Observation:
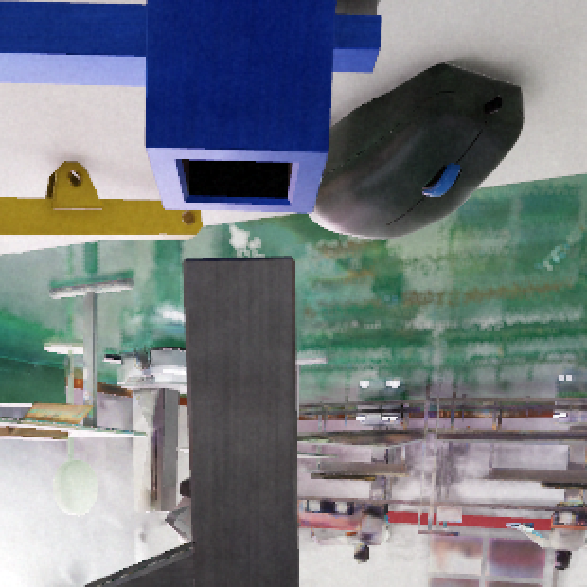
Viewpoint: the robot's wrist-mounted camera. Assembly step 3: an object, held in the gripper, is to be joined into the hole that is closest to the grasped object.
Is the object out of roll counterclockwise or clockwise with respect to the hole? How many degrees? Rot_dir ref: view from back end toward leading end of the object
Clockwise, 3 degrees
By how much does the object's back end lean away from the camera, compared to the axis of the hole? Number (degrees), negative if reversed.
0
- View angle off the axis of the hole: 71 degrees
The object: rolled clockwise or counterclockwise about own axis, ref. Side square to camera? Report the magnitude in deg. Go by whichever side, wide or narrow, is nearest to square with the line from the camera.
Clockwise, 3 degrees
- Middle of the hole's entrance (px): (237, 183)
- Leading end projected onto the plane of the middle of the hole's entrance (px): (239, 169)
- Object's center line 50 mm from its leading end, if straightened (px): (228, 535)
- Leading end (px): (236, 270)
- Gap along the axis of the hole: 18 mm
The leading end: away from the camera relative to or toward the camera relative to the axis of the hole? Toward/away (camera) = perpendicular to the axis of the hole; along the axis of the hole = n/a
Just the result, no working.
Toward
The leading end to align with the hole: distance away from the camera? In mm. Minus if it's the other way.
7
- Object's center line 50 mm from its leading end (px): (242, 535)
